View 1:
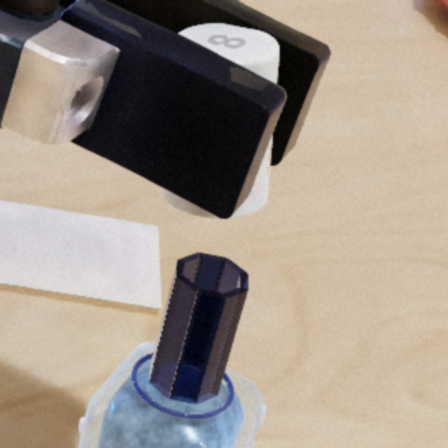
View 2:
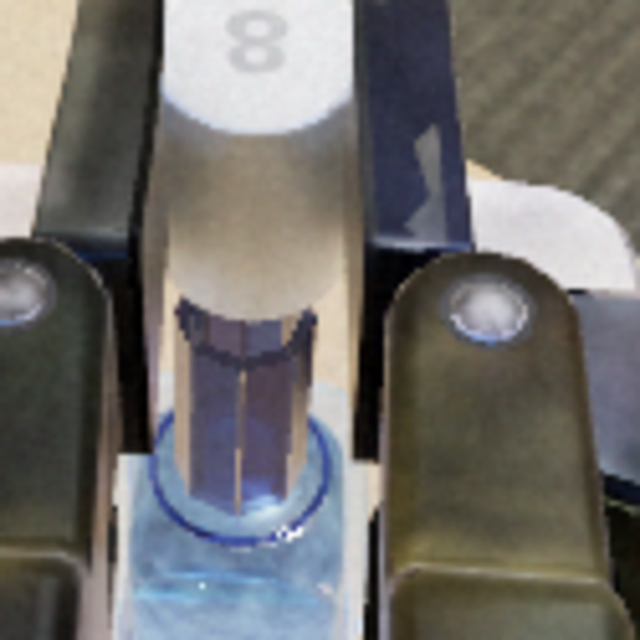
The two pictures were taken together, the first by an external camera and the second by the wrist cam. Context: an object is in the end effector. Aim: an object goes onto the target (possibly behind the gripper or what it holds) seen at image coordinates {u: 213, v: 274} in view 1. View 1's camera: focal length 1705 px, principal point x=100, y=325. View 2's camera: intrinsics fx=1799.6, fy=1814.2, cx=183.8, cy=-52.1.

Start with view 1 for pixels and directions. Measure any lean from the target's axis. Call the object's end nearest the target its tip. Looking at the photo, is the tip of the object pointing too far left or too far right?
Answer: It's pointing too far right.
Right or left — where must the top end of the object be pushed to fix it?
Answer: It must be pushed to the right.
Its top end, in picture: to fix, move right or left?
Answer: right
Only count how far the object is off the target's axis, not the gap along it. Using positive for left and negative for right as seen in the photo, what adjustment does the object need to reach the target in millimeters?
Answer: -3.2 mm
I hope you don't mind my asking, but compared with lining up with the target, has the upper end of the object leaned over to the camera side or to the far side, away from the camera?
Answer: Far side
